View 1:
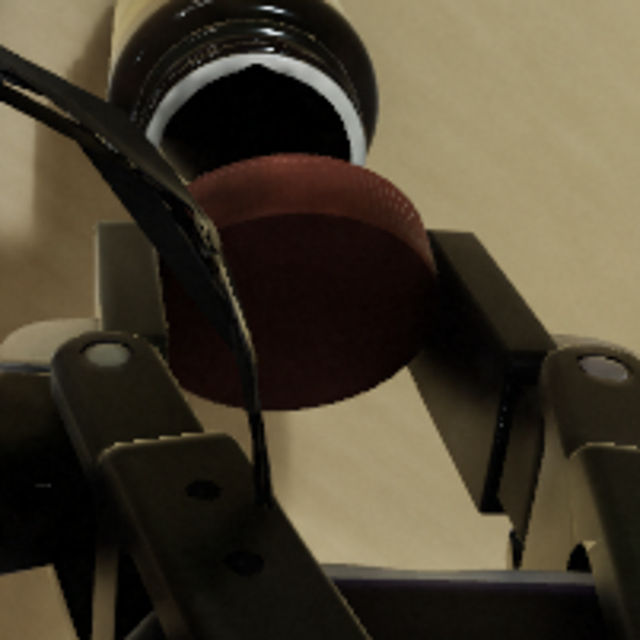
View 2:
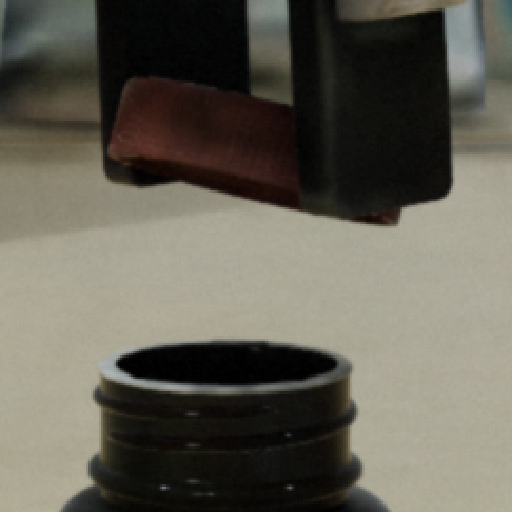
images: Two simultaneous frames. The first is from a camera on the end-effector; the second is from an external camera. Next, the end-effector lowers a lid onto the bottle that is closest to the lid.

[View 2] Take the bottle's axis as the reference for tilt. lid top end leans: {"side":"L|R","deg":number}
{"side":"R","deg":14}

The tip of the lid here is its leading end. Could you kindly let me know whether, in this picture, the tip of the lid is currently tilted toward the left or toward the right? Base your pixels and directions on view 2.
The tip is tilted toward the left.

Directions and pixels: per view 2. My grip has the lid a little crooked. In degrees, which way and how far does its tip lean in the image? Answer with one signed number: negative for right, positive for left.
14°

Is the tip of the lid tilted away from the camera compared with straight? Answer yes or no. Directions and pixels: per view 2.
no

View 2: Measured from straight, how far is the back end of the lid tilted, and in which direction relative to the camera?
14°, away from the camera

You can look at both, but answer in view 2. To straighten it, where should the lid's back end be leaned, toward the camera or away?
It should be leaned toward the camera.

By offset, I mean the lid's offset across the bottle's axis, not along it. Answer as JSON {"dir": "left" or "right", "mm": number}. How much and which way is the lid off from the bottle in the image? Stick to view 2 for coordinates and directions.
{"dir": "right", "mm": 3.7}

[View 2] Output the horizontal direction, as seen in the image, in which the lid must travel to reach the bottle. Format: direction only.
left

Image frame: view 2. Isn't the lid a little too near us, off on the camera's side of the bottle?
No

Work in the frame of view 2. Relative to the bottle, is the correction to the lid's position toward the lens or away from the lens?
Toward the lens
